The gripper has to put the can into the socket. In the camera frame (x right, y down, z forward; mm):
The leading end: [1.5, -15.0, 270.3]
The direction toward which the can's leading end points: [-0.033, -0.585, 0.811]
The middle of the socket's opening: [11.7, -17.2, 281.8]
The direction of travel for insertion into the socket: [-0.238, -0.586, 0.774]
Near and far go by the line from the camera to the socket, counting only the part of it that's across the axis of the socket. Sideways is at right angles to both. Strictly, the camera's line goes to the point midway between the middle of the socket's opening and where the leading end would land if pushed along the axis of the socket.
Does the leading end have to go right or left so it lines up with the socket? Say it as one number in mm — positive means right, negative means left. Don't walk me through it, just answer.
9.5

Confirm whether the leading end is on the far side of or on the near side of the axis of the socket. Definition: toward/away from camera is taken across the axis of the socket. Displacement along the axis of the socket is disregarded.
Near side

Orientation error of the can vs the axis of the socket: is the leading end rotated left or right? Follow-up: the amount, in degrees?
Right, 11°

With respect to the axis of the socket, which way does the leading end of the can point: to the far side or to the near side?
Far side
